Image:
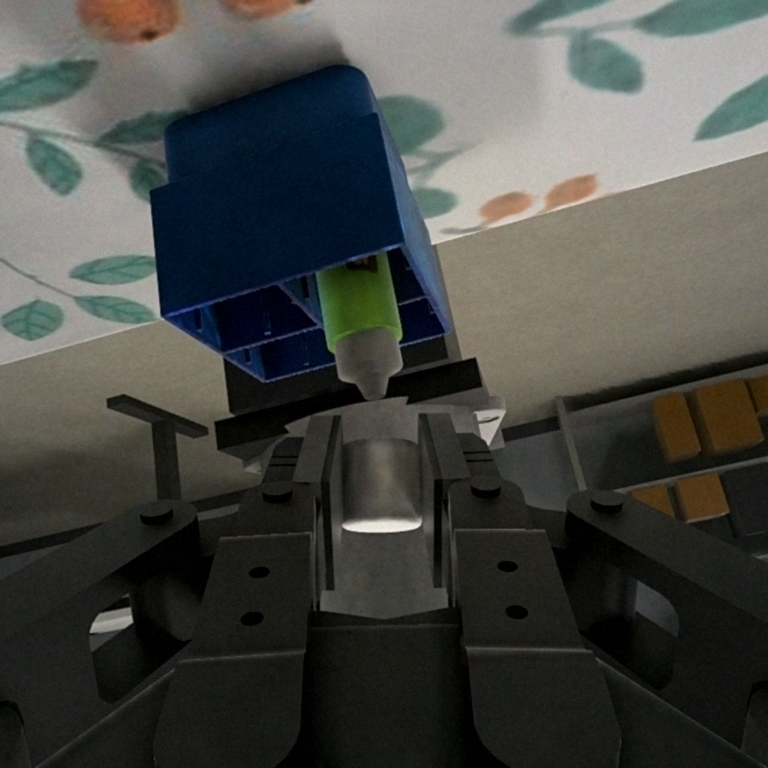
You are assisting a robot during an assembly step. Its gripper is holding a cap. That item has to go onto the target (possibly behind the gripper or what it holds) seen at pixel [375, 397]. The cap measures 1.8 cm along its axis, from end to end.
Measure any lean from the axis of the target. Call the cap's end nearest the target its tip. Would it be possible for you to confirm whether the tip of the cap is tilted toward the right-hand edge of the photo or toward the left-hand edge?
It is tilted toward the right-hand edge.
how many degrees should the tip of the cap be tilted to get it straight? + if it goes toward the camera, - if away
+1.9°
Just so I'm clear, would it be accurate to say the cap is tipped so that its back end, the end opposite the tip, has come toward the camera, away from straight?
Yes
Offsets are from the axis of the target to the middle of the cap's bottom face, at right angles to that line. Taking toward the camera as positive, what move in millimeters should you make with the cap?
4 mm
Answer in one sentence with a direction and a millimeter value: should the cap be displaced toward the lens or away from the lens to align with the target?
It should be displaced 4 mm toward the lens.
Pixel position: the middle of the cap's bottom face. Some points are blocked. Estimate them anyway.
(380, 447)
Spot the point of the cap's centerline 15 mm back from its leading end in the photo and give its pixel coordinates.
(381, 512)
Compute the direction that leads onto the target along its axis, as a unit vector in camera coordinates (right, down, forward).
[-0.18, -0.94, 0.30]
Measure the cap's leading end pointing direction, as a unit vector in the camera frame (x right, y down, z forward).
[-0.02, -0.94, 0.33]
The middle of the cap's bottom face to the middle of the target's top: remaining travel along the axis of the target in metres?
0.011 m
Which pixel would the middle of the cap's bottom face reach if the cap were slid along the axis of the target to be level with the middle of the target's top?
(372, 402)
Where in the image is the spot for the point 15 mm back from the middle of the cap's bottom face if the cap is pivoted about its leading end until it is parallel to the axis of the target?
(391, 511)
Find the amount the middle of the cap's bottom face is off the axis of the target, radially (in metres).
0.004 m
